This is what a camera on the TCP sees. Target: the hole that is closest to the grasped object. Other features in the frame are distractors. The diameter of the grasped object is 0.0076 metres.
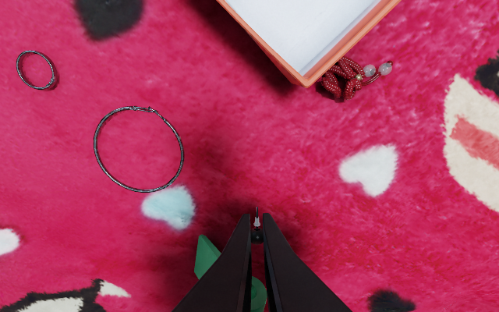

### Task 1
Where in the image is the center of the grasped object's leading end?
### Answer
(257, 243)
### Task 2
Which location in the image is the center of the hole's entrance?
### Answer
(247, 290)
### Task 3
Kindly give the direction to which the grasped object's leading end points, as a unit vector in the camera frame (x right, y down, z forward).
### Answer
[0.01, 0.97, 0.25]
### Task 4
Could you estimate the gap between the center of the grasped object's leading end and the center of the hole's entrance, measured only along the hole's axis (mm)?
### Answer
28 mm
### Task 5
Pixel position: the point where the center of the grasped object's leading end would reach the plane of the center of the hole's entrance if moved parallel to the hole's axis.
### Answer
(246, 290)
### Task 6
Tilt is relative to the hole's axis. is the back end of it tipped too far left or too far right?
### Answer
left
